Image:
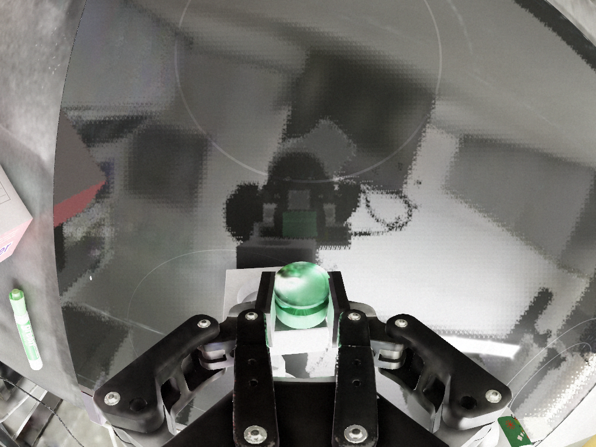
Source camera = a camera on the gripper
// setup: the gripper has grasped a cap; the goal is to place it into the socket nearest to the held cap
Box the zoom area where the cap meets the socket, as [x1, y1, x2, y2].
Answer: [170, 190, 420, 440]
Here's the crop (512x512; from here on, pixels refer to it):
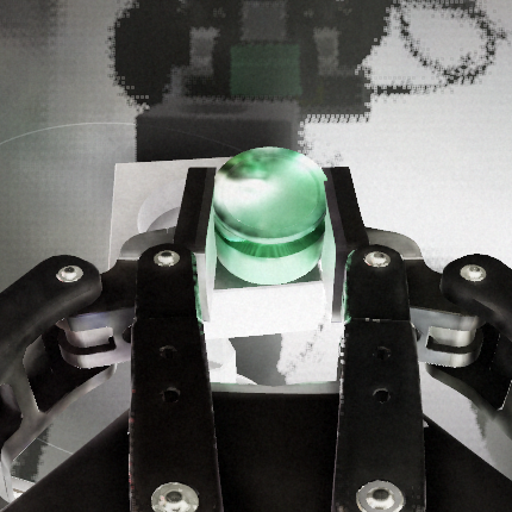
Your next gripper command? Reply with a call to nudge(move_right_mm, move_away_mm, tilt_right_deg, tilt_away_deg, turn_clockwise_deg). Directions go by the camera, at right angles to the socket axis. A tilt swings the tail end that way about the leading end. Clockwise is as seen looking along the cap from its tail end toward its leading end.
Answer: nudge(-20.9, 11.5, 1, 3, 0)
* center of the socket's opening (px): (192, 217)
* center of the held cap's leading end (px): (269, 236)
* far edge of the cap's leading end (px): (265, 193)
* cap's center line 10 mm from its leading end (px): (269, 214)
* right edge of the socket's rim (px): (248, 216)
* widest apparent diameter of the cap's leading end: 114 px
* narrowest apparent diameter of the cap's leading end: 92 px
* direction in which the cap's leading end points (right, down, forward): [0.01, 0.77, 0.63]
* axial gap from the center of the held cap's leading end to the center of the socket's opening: 4 mm
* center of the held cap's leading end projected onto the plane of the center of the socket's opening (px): (268, 246)
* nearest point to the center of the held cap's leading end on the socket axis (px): (191, 207)
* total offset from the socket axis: 24 mm
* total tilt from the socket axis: 3°
